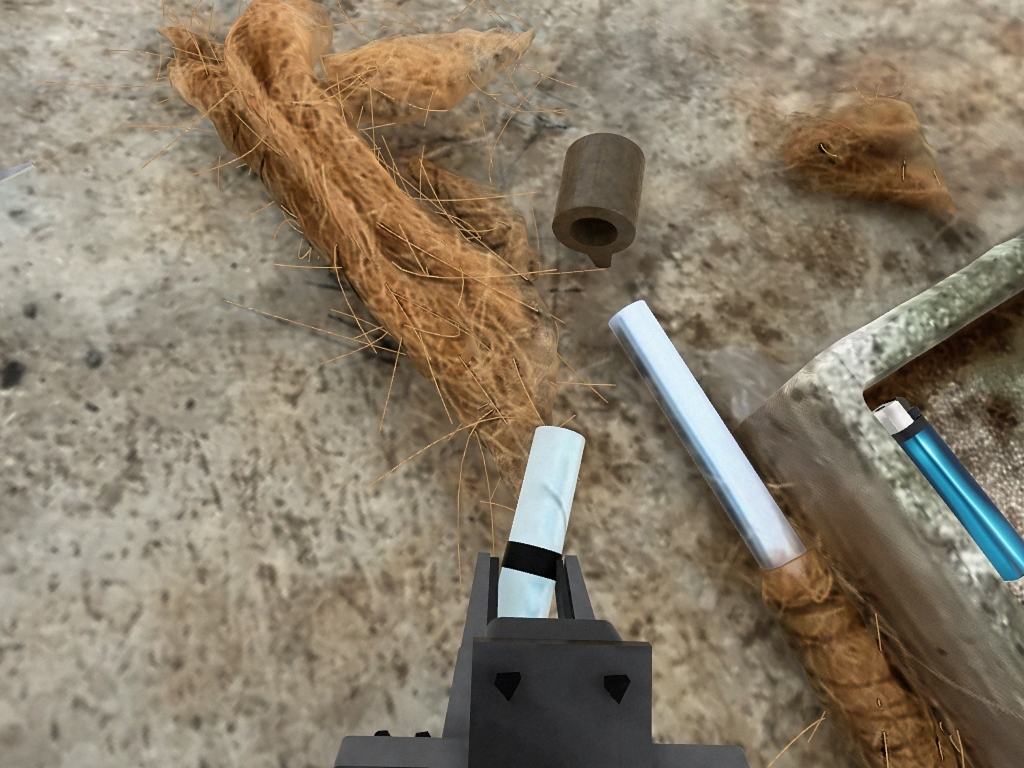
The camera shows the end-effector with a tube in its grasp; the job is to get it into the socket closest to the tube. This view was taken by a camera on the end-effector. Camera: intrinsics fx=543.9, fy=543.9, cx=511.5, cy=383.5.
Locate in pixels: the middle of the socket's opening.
(593, 232)
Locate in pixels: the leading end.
(560, 434)
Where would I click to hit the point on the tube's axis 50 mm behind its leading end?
(529, 571)
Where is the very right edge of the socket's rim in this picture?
(618, 235)
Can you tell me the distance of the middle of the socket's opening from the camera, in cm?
24.6 cm
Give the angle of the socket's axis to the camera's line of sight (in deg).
56°
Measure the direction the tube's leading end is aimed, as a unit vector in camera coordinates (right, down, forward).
[0.24, -0.91, 0.34]
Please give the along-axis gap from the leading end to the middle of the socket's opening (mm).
91 mm
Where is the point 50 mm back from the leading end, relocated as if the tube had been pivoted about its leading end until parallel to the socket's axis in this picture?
(537, 573)
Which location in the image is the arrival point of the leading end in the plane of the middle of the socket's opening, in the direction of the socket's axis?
(594, 227)
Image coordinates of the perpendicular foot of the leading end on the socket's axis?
(559, 436)
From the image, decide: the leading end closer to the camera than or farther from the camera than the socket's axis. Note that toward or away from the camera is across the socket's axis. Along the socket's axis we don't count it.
closer
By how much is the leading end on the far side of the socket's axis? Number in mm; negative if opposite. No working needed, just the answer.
-4
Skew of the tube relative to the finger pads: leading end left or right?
right
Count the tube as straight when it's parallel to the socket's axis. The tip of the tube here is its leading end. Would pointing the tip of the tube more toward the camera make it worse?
No
